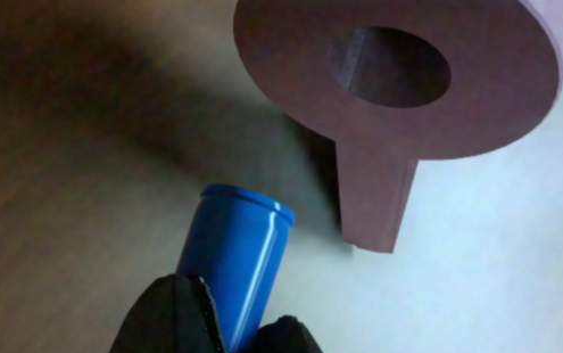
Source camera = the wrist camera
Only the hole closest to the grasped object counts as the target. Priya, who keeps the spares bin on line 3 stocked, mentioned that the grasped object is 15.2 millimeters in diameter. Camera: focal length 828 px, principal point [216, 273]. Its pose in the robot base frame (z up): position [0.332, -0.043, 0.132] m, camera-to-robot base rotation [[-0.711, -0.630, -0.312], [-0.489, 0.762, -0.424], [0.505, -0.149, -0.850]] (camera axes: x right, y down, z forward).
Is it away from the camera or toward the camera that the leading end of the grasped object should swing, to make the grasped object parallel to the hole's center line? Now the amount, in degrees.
away, 10.3 degrees

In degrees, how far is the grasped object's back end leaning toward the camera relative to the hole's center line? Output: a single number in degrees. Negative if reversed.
-10.3

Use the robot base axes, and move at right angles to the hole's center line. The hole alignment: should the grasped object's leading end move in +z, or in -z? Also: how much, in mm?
+z, 10.9 mm

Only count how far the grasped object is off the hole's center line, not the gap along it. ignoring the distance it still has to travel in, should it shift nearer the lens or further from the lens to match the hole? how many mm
nearer the lens, 4.6 mm

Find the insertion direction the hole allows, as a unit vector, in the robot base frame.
[0.23, -0.97, 0.00]

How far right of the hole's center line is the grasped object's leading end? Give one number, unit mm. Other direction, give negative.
-14.1

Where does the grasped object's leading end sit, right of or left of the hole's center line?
left

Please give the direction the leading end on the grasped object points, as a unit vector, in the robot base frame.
[0.32, -0.94, 0.15]
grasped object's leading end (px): [248, 203]
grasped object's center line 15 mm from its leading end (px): [218, 294]
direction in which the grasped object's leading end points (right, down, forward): [0.31, -0.94, 0.17]
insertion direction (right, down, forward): [0.32, -0.88, 0.34]
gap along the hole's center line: 27.8 mm
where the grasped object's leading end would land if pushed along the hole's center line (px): [299, 60]
